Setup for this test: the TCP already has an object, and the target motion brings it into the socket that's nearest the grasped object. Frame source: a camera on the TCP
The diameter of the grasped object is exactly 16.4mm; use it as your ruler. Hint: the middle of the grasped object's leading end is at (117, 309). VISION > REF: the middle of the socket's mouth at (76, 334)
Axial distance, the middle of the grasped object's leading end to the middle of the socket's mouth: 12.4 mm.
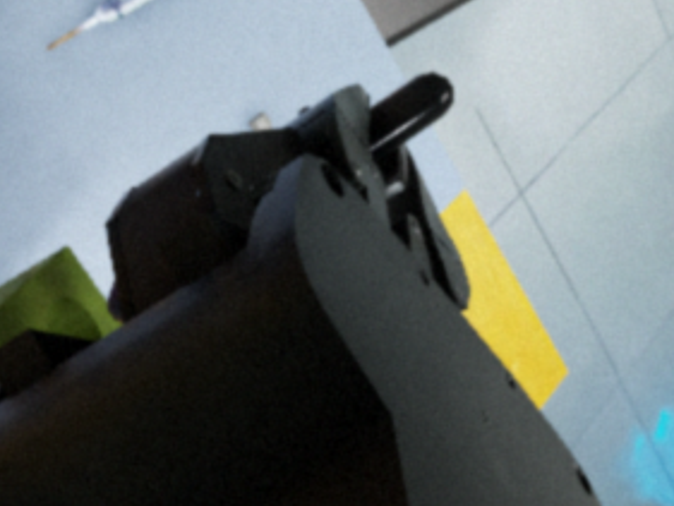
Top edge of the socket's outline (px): (56, 297)
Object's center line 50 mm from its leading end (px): (273, 203)
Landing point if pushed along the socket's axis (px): (76, 335)
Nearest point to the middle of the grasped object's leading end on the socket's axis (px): (117, 308)

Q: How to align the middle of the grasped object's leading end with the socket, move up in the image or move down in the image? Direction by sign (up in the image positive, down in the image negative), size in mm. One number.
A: 0.2

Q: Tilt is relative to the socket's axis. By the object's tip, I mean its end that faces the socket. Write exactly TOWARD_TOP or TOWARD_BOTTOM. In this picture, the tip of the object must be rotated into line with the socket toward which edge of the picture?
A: TOWARD_TOP

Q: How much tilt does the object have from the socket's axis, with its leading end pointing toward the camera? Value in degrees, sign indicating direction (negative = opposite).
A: -4

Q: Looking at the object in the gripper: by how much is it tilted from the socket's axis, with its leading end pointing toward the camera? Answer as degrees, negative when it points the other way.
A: -4
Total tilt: 5°
